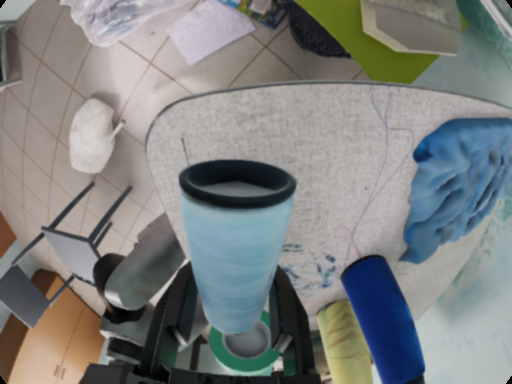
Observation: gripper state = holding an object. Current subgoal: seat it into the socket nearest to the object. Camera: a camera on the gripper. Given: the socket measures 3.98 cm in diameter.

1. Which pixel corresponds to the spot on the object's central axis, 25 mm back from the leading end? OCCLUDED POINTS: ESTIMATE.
x=233, y=299
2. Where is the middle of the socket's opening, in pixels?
x=246, y=337
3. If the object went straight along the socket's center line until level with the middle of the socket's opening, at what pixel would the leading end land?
x=234, y=338
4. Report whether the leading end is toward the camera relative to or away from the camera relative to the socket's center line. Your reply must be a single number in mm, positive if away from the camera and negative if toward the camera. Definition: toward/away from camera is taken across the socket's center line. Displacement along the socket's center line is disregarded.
-1.3
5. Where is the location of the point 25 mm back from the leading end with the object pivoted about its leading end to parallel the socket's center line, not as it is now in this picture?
x=231, y=304
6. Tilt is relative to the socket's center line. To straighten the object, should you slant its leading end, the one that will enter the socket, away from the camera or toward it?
away
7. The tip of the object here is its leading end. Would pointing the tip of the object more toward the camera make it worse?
Yes
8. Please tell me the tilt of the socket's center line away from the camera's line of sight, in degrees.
20
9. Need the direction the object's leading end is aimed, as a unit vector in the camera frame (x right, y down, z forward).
[-0.08, 0.92, 0.39]
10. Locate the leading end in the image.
x=232, y=319
